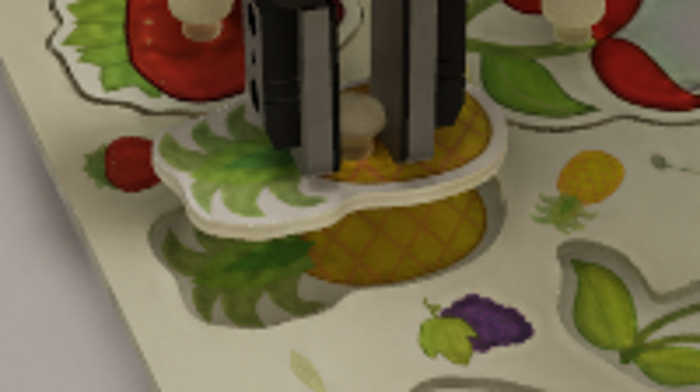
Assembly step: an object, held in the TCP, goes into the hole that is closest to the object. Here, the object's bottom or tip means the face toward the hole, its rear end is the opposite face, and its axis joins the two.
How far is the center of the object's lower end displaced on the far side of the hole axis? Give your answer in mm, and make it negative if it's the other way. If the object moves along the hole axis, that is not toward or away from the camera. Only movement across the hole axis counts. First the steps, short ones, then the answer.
Bottom at (335, 157), hole at (334, 231)
Gap along the axis ≈ 20.4 mm
Pushed straight in, it lands at (338, 230)
Its miss has a component of 0.8 px further from the camera
Scale that way ≈ 3.71 px/mm
Offset = 0.8 / 3.71 = 0.2 mm
So: 0.2

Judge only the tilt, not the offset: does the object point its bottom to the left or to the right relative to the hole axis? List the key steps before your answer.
Bottom at (335, 157)
10 mm back along its center line: (336, 115)
If it were straight, that would be at (334, 120)
The difference has a component of 2.8 px to the right
At about 5.28 px/mm, that's 2.8 / 5.28 = 0.5 mm
Its rear end leans asin(0.5 / 10) = 3° that way, so its bottom points to the left
So: Left

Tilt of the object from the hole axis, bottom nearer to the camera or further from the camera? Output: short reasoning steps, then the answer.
If it were straight, the object would be seen about 45° from end-on
It's seen about 53° from end-on
Its rear end leans 53 - 45 = 8° further from the camera, so its bottom points nearer to the camera
So: Nearer
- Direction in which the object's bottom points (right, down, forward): [-0.07, 0.77, 0.63]
